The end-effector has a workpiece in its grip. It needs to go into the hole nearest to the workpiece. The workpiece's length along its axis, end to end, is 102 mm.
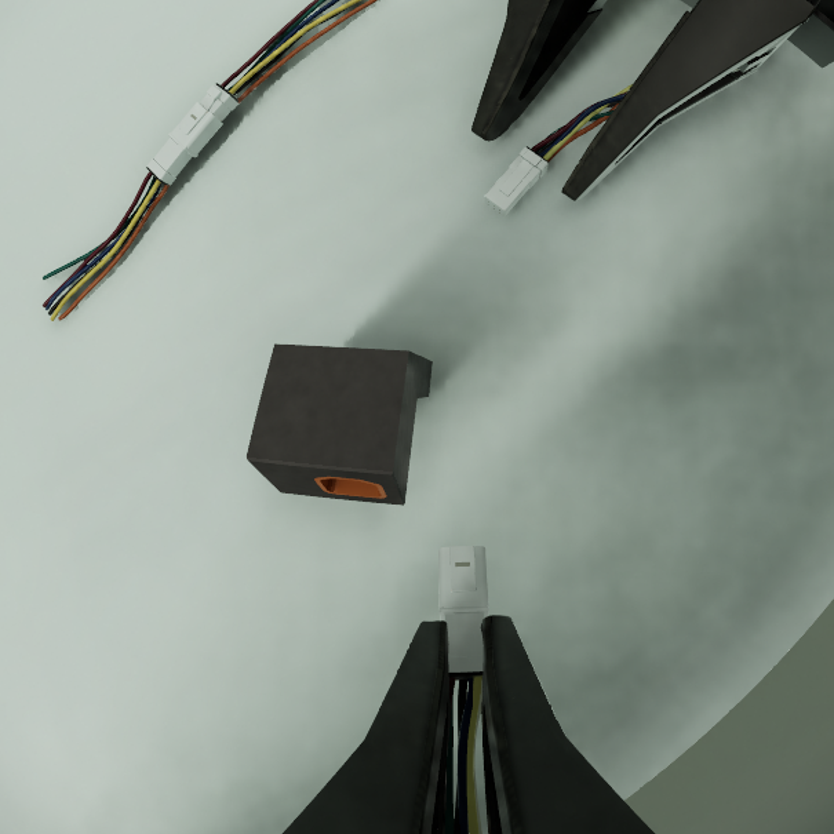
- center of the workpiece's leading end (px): (462, 553)
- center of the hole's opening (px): (351, 488)
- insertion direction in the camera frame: [0.08, -0.88, 0.47]
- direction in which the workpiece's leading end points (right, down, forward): [-0.03, -0.77, 0.64]
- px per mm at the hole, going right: 4.9
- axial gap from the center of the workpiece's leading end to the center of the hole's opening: 10 mm
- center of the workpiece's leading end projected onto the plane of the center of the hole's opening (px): (465, 510)
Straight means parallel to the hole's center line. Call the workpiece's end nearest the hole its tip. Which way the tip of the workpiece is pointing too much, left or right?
It points too much to the left.
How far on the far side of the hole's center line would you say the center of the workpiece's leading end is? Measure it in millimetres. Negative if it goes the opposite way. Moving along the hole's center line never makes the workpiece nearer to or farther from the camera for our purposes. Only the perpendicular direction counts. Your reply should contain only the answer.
7
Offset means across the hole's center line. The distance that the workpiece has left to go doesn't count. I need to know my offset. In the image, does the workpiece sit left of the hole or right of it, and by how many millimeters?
Right of it, 24 mm
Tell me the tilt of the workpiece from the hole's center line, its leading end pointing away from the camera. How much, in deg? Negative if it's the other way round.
13
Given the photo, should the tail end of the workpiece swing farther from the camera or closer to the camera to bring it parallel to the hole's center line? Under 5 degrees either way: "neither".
farther
